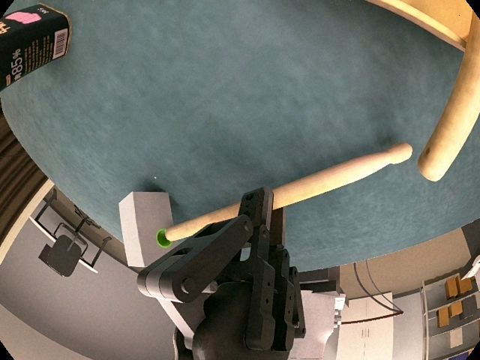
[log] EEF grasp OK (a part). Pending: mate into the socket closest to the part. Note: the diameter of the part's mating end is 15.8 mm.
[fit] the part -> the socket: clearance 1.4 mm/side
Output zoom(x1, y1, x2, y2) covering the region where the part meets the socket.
zoom(130, 180, 230, 280)
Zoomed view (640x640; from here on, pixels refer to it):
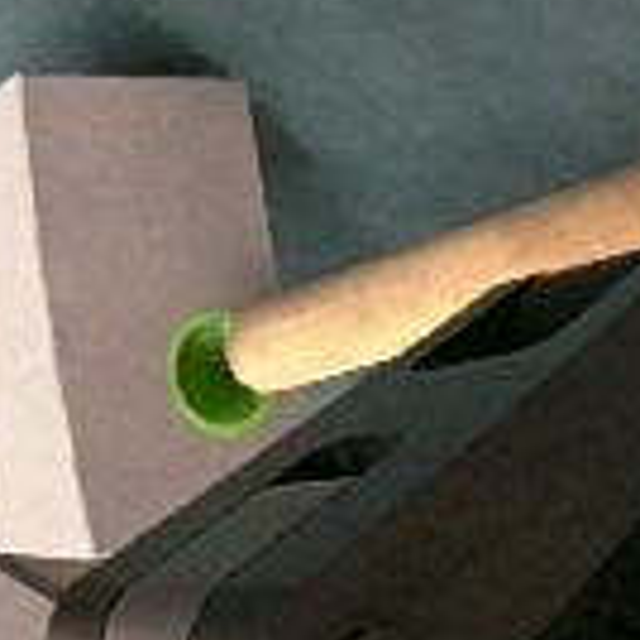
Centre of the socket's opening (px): (221, 373)
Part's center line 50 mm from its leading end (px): (451, 291)
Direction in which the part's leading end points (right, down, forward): [-0.83, 0.35, 0.44]
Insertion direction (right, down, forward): [-0.75, 0.33, 0.57]
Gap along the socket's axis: 2.5 mm
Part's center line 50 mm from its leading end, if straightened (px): (419, 308)
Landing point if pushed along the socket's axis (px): (244, 353)

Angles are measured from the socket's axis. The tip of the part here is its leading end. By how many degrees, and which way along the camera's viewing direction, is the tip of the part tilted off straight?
8° toward the camera

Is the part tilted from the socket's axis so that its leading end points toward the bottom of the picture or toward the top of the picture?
Down

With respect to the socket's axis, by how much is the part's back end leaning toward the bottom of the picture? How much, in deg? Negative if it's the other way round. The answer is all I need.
-2

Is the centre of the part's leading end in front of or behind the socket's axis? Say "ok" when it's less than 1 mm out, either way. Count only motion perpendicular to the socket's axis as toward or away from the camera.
Behind

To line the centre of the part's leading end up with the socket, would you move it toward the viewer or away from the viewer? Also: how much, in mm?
Toward, 5.6 mm

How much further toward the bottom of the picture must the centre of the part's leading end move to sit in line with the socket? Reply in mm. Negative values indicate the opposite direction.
2.4
